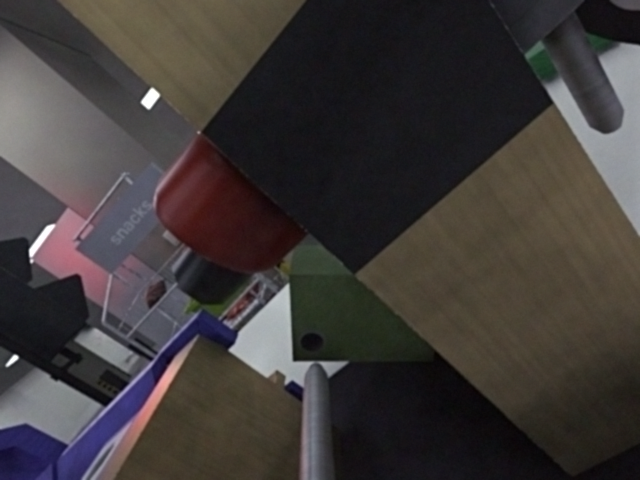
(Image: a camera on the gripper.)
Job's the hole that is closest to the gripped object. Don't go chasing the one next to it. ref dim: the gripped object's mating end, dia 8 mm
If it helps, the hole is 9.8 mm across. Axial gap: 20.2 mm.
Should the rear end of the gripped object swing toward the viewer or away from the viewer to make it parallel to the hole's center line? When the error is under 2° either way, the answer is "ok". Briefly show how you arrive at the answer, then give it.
Leading end at (316, 368)
30 mm back along its center line: (316, 445)
If it were straight, that would be at (315, 459)
The difference has a component of 12.3 px toward the viewer
At about 2.67 px/mm, that's 12.3 / 2.67 = 4.6 mm
Its rear end leans asin(4.6 / 30) = 9° that way, so its leading end points away from the viewer
Answer: Away
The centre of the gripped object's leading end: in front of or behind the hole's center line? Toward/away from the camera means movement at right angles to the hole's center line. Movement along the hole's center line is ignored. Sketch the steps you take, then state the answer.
Leading end at (316, 368), hole at (311, 342)
Gap along the axis ≈ 20.2 mm
Pushed straight in, it lands at (316, 330)
Its miss has a component of 11.6 px toward the viewer
Scale that way ≈ 1.93 px/mm
Offset = 11.6 / 1.93 = 6.0 mm
Answer: In front
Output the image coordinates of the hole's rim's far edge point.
(311, 351)
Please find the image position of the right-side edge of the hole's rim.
(323, 342)
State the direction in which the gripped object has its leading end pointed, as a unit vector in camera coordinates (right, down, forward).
[-0.02, -0.21, 0.98]
